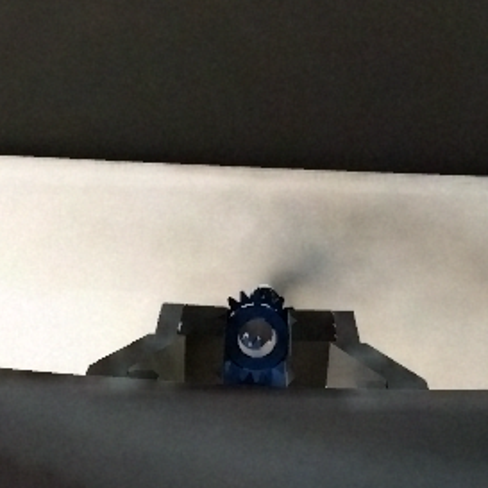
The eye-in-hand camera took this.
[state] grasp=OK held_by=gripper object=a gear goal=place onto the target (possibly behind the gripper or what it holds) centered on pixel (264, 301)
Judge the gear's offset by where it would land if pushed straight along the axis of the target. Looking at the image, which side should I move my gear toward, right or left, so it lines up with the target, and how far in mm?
Right, 2.1 mm
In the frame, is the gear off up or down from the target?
down
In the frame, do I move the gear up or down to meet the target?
up
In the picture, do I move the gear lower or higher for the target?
Move it higher in the picture.
